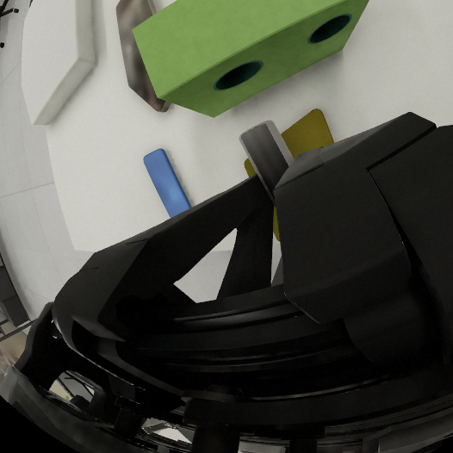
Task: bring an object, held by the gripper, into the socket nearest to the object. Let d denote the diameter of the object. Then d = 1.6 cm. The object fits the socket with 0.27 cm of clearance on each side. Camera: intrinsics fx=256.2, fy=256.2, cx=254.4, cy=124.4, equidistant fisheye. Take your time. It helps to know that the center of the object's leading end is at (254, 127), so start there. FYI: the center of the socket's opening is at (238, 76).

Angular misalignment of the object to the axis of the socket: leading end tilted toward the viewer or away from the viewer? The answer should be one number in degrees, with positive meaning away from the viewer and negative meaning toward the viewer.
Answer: -2
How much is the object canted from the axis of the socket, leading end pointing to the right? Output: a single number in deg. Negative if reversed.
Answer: -1
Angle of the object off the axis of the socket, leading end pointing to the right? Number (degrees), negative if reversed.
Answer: -1
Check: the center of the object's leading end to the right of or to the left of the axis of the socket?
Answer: Left
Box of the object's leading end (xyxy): [237, 118, 271, 136]
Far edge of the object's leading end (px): (255, 128)
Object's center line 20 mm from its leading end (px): (277, 170)
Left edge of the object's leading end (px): (237, 136)
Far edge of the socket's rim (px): (241, 82)
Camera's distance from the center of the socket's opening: 11.0 cm
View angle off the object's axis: 85°
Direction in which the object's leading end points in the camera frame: [-0.47, -0.88, 0.09]
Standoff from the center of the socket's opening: 22.5 mm
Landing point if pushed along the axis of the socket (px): (230, 80)
